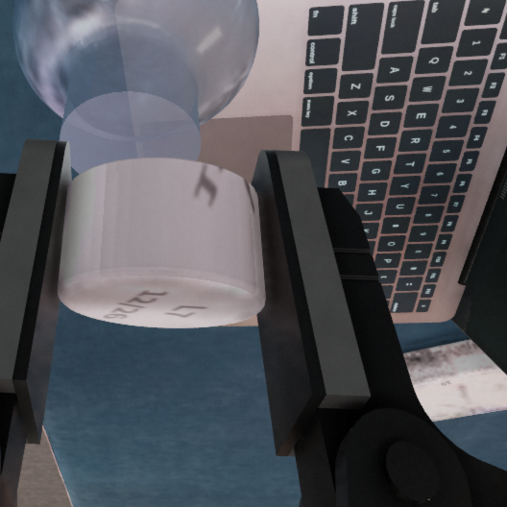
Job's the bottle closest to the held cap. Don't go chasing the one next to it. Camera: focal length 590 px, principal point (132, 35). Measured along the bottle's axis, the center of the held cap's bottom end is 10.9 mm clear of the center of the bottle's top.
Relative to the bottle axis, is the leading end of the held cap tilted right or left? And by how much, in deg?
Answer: 0°
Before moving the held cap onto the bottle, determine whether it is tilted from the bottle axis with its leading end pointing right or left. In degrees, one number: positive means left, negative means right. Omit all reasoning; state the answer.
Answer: 0
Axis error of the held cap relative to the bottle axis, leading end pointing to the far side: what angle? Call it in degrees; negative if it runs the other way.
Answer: -17
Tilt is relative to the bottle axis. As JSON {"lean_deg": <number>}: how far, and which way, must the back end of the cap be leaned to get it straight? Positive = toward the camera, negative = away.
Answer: {"lean_deg": 17}
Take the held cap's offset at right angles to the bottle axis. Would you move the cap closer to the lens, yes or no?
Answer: Yes
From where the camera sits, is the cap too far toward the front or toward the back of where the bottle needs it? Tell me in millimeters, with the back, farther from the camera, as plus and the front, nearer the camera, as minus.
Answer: +1.4 mm
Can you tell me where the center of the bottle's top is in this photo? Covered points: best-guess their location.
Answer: (129, 144)
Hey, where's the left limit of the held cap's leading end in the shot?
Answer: (67, 194)
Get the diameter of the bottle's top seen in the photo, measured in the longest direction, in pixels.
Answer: 140 px
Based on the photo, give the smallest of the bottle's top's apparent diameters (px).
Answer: 98 px
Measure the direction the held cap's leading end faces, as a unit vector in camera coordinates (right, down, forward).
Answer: [0.05, -0.79, 0.61]
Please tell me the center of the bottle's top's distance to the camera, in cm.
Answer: 11.1 cm
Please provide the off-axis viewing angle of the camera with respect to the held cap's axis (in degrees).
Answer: 68°
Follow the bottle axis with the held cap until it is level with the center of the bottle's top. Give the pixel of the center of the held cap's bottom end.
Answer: (161, 150)
